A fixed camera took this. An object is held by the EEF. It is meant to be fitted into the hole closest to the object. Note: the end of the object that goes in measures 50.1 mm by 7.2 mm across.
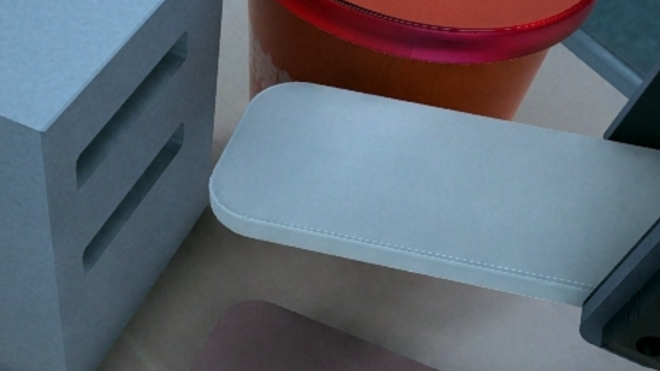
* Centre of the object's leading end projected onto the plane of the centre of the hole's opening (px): (135, 106)

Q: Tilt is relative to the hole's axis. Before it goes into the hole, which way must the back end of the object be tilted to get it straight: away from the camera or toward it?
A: The back end must be tilted 2° away from the camera.

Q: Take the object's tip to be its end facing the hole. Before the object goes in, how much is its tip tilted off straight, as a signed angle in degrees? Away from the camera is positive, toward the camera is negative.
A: +2°
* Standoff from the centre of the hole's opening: 25.6 mm
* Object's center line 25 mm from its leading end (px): (330, 164)
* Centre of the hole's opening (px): (136, 104)
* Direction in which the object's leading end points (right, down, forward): [-0.97, -0.20, 0.12]

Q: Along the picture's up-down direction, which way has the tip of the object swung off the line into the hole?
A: Downward

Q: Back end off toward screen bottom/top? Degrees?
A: Toward screen top, 10°
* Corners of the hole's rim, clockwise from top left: (188, 27), (186, 58), (77, 192), (75, 160)
